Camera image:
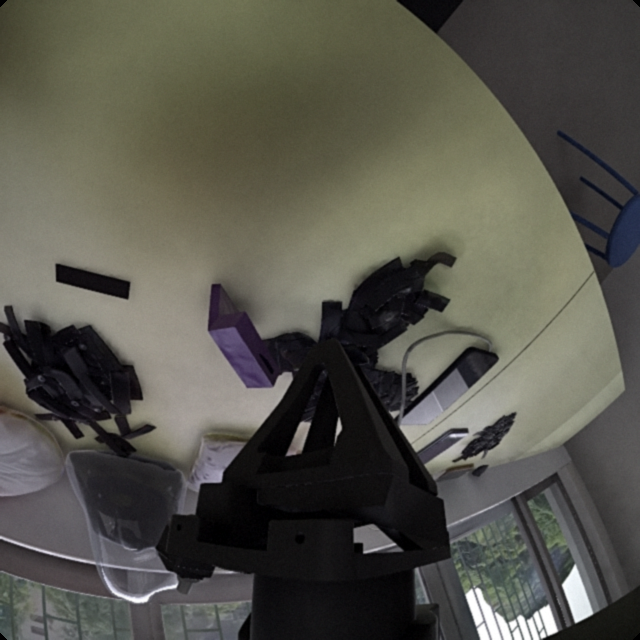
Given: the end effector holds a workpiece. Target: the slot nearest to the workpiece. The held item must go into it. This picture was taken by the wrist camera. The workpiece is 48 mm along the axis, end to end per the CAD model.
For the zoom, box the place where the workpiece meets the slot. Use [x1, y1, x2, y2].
[250, 260, 430, 440]
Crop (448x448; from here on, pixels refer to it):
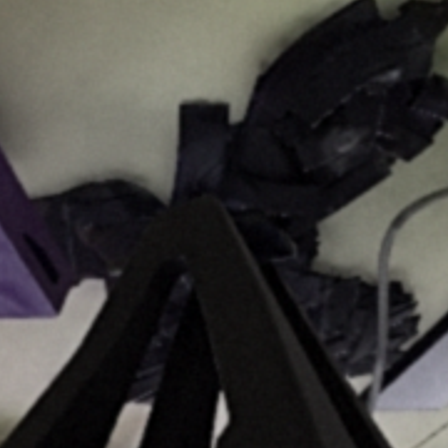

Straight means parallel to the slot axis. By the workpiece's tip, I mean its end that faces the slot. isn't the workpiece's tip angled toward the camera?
no

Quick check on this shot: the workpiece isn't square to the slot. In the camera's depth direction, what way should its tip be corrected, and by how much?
Toward the camera, 10°
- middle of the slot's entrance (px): [41, 255]
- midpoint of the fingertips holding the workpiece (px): [209, 231]
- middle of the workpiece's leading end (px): [92, 251]
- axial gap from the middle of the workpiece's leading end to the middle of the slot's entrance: 13.5 mm
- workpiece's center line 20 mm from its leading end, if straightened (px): [172, 244]
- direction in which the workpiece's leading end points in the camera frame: [-0.83, 0.14, 0.55]

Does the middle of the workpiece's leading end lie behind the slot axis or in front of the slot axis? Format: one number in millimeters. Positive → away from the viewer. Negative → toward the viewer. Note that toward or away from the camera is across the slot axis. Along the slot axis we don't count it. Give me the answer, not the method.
+0.5
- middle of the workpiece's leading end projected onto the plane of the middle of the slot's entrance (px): [42, 255]
